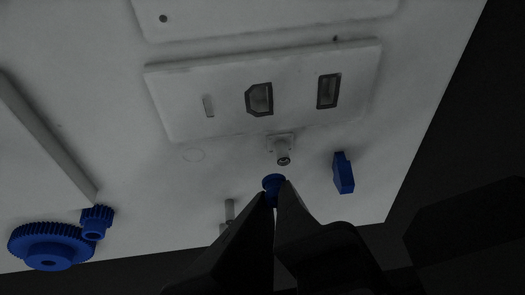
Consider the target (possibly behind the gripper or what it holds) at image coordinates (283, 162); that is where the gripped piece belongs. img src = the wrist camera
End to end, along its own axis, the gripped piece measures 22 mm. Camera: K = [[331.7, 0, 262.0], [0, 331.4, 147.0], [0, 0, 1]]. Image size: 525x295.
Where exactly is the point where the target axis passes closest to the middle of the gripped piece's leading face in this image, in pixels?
[287, 181]
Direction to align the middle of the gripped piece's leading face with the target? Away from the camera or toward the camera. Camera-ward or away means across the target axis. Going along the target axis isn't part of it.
away
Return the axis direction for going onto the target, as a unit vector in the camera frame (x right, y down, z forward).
[-0.11, -0.75, 0.65]
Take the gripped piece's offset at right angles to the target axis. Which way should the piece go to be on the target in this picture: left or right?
right
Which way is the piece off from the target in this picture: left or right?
left
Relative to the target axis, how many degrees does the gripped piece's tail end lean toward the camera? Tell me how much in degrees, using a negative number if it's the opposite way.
-1
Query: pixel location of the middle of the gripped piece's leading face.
[273, 180]
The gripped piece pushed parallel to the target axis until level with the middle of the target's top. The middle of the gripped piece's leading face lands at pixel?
[270, 160]
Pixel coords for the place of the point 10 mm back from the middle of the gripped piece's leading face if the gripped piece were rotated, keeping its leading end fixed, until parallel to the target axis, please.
[276, 194]
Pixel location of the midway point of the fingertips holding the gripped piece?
[278, 189]
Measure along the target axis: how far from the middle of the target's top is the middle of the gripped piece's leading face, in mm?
14.5 mm
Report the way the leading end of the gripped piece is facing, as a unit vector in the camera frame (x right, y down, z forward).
[-0.14, -0.76, 0.64]
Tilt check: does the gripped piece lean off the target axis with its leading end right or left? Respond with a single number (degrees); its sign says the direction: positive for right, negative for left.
-1
